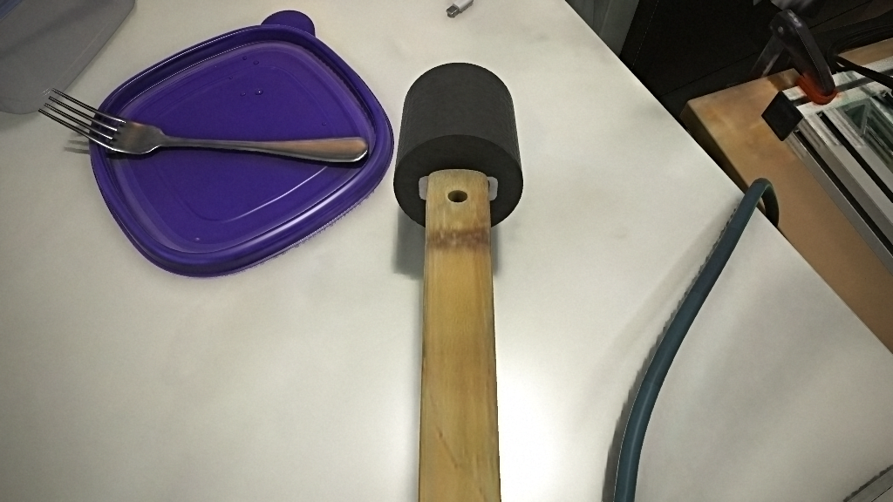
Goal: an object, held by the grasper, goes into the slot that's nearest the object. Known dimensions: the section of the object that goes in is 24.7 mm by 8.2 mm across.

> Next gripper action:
Shift the object 10 mm to the far side. Then guide it straight in.
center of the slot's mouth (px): [458, 188]
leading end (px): [457, 175]
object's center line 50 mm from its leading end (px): [457, 259]
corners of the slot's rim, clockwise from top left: [426, 178], [490, 179], [488, 198], [427, 197]
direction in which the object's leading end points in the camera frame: [0.01, -0.70, 0.71]
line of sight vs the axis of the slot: 39 degrees
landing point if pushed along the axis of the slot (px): [457, 170]
